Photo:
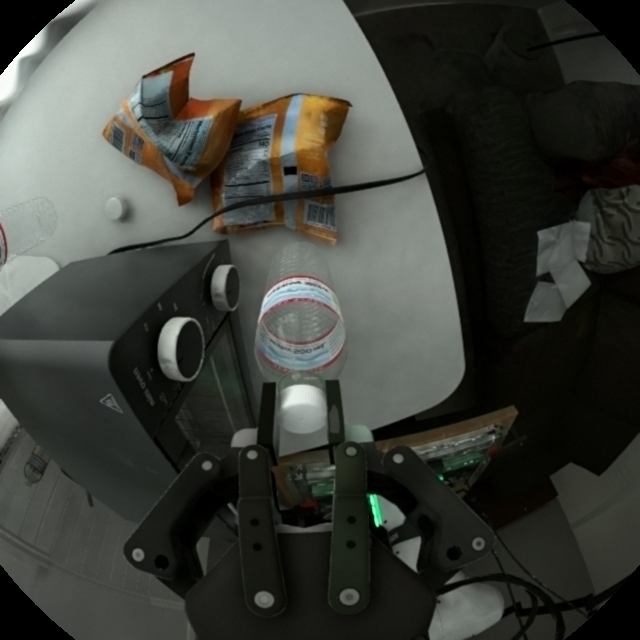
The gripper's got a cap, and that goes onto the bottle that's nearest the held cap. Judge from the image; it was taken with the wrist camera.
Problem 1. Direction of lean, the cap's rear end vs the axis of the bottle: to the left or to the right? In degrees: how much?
Left, 1 degree
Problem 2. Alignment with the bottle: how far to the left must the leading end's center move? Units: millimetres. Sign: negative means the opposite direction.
0.1
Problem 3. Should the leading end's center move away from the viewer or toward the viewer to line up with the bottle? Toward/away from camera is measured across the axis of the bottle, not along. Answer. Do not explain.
Away
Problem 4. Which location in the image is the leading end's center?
(302, 402)
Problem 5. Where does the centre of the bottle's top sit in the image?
(301, 389)
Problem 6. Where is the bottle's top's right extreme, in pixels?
(326, 388)
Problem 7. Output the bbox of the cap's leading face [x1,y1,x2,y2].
[276, 384, 328, 418]
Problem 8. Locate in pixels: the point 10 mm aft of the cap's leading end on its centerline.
(302, 417)
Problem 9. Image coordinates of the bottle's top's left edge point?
(276, 389)
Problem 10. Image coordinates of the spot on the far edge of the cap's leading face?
(302, 418)
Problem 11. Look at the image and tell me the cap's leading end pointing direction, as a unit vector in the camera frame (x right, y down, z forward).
[-0.05, -0.54, 0.84]
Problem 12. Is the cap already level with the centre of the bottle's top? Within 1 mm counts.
No
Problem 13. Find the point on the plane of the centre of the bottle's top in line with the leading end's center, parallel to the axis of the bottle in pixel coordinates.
(301, 385)
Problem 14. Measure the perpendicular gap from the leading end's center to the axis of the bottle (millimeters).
3.4 mm
